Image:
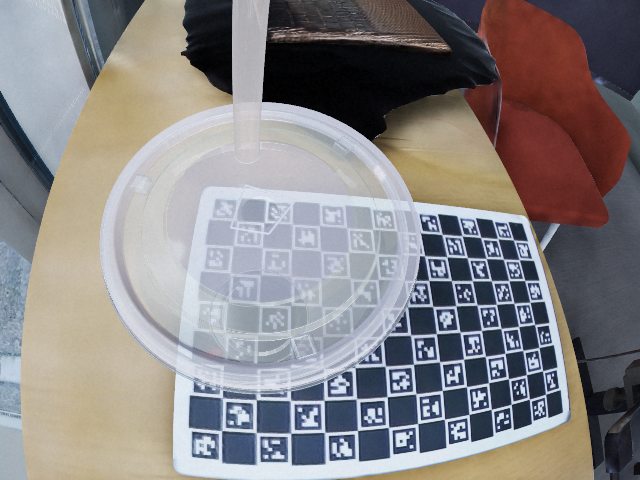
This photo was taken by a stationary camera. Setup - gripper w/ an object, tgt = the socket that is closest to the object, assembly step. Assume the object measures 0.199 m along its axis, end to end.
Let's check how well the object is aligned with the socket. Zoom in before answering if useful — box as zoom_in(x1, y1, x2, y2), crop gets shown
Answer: zoom_in(70, 20, 360, 310)
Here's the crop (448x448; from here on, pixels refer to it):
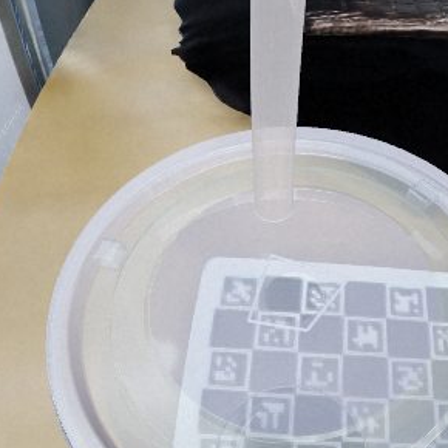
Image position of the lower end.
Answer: [274, 207]
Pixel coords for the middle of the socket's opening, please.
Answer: [296, 287]
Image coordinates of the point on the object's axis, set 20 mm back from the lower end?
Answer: [274, 103]
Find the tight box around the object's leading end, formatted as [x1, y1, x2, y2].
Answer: [254, 193, 293, 222]
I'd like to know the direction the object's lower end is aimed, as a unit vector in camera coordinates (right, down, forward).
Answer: [-0.17, 0.45, 0.88]
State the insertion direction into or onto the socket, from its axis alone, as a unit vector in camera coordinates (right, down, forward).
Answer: [-0.16, 0.45, 0.88]
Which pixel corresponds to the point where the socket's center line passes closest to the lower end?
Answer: [297, 208]
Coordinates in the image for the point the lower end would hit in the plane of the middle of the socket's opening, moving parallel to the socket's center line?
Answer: [277, 287]
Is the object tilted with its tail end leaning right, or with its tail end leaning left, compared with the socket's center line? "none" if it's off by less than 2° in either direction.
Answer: none
